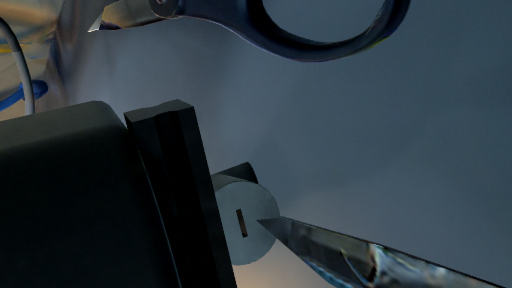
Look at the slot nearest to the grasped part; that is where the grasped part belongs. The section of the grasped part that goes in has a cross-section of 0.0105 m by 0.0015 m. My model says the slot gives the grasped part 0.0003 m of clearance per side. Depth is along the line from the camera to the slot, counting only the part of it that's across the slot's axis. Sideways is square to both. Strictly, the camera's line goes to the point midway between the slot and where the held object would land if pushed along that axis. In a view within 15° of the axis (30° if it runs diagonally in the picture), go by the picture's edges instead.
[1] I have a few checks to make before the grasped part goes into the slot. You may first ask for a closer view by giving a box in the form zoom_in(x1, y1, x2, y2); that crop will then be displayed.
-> zoom_in(220, 160, 330, 270)
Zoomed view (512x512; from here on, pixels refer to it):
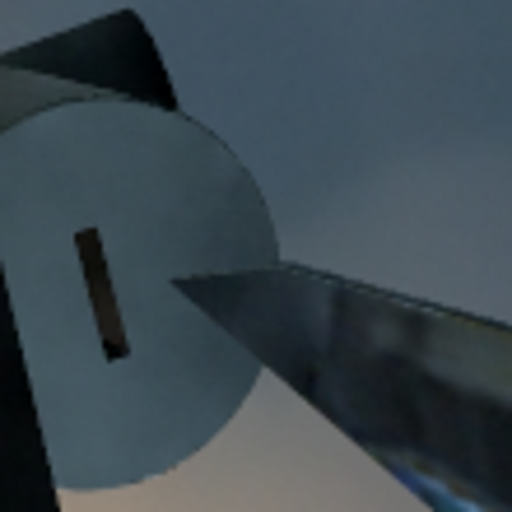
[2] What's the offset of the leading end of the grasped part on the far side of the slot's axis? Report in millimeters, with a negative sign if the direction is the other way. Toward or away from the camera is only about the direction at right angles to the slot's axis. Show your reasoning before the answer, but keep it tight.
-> Leading end at (173, 278), slot at (101, 294)
Gap along the axis ≈ 4.8 mm
Pushed straight in, it lands at (152, 269)
Its miss has a component of 36.3 px further from the camera
Scale that way ≈ 11.3 px/mm
Offset = 36.3 / 11.3 = 3.2 mm
So: 3.2
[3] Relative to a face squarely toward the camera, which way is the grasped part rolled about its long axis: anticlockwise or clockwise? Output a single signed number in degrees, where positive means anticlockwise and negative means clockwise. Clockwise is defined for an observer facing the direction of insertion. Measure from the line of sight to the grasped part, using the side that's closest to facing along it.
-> 26
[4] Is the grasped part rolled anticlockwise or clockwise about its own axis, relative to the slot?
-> Clockwise
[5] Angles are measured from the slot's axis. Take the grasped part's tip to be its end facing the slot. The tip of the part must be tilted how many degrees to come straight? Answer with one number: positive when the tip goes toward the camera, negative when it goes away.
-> -9°
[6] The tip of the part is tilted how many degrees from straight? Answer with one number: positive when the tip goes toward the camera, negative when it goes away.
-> +9°
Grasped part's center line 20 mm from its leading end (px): (308, 335)
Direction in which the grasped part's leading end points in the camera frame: [-0.50, -0.10, 0.86]
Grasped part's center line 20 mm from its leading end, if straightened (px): (274, 319)
